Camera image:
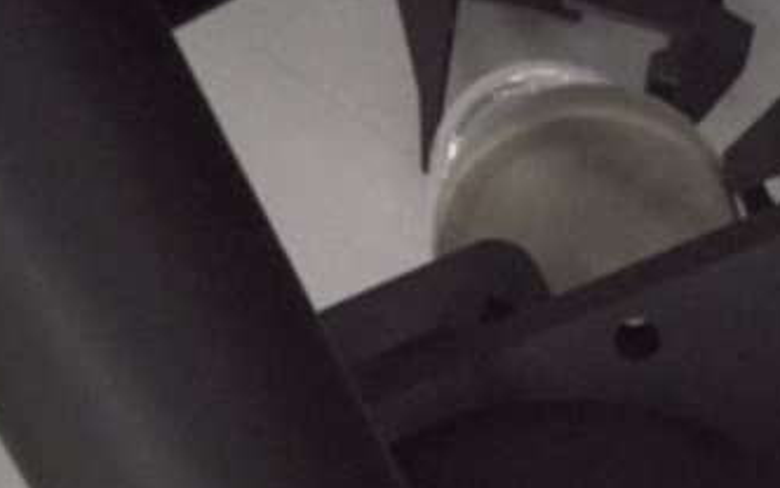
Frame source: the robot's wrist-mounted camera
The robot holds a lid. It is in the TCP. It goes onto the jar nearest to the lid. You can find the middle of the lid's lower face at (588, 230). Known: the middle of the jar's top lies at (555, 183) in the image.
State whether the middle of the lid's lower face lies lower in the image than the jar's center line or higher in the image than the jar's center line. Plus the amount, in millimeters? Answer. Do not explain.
Lower, 10 mm
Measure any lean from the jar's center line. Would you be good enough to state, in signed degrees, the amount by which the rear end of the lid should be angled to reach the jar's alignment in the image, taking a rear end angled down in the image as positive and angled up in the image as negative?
-12°
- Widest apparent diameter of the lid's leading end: 295 px
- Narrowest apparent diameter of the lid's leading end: 269 px
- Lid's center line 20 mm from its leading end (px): (588, 262)
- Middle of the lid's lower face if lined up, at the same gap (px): (570, 197)
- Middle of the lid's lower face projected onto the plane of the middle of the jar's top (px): (571, 212)
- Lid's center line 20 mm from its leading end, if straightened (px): (603, 246)
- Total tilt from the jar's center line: 16°
